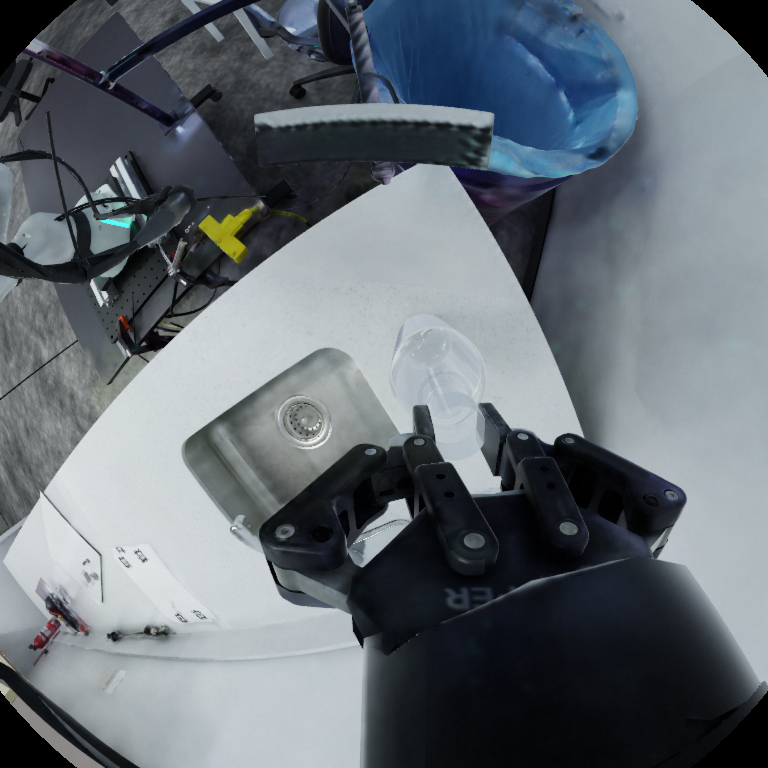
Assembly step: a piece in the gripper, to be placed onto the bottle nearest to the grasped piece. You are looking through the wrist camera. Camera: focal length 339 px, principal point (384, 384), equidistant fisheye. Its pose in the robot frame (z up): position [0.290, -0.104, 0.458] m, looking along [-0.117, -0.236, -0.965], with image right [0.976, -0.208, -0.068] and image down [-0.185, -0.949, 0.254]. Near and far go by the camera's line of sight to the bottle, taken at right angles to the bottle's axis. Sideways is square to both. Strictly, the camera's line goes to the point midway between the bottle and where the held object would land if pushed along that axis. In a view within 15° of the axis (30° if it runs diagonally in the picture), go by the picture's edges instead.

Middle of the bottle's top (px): (445, 398)
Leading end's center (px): (451, 418)
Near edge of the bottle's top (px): (436, 372)
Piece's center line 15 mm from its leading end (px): (456, 432)
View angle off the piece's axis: 28 deg
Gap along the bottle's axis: 29 mm
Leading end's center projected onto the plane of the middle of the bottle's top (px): (445, 401)
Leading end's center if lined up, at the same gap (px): (451, 414)
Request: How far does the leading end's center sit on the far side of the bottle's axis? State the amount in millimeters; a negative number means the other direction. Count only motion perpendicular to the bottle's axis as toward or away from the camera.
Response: 2
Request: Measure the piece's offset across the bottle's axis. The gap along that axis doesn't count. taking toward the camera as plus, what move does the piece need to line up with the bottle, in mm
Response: +2 mm
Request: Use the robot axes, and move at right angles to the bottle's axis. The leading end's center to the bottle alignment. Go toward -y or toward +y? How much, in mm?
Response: +y, 2 mm
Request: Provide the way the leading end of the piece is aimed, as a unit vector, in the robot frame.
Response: [-0.02, 0.11, -0.99]
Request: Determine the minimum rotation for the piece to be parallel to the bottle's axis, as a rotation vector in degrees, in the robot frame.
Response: [-6, -1, 0]
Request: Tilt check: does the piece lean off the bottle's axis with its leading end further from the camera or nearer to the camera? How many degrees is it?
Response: Nearer, 6 deg
